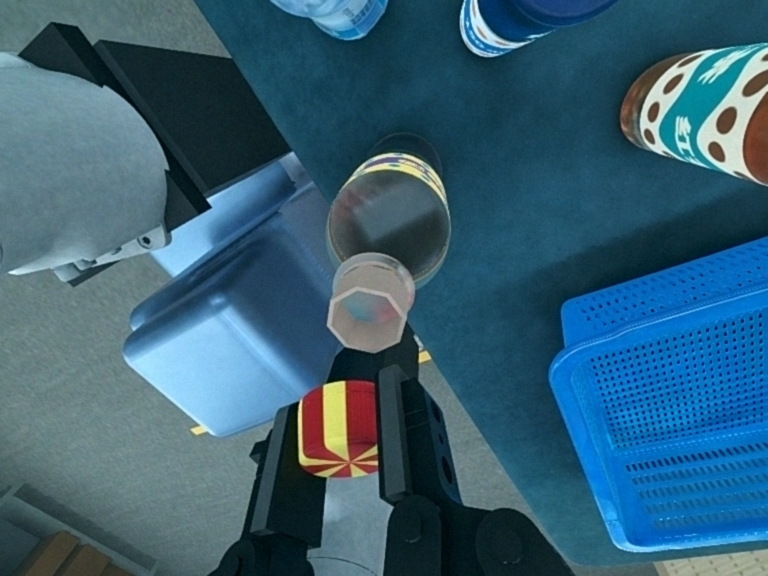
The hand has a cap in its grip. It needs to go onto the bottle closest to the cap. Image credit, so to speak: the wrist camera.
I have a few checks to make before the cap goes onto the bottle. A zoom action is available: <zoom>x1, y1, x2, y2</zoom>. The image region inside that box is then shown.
<zoom>250, 230, 550, 530</zoom>
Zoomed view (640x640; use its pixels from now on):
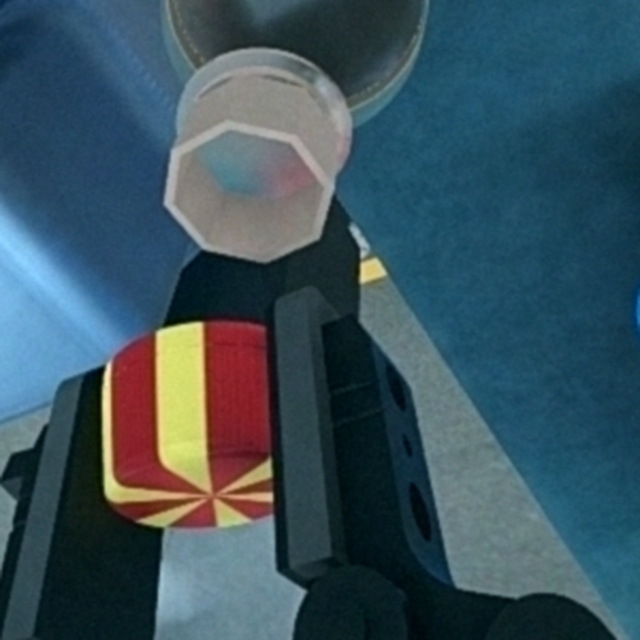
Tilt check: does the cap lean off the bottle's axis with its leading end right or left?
Left
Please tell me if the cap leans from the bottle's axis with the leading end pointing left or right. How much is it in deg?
Left, 14°
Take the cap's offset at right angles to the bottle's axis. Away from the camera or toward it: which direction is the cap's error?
Away from the camera.
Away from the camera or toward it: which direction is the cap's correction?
Toward the camera.
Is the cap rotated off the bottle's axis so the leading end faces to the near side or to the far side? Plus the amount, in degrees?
Near side, 12°
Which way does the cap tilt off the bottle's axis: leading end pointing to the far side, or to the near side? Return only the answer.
Near side
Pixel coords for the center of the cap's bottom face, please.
[209, 373]
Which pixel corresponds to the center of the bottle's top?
[247, 195]
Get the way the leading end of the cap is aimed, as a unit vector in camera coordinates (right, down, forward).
[-0.10, -0.70, 0.71]
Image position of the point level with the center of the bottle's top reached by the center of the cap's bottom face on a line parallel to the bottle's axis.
[221, 322]
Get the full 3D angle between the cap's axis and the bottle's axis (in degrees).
18°
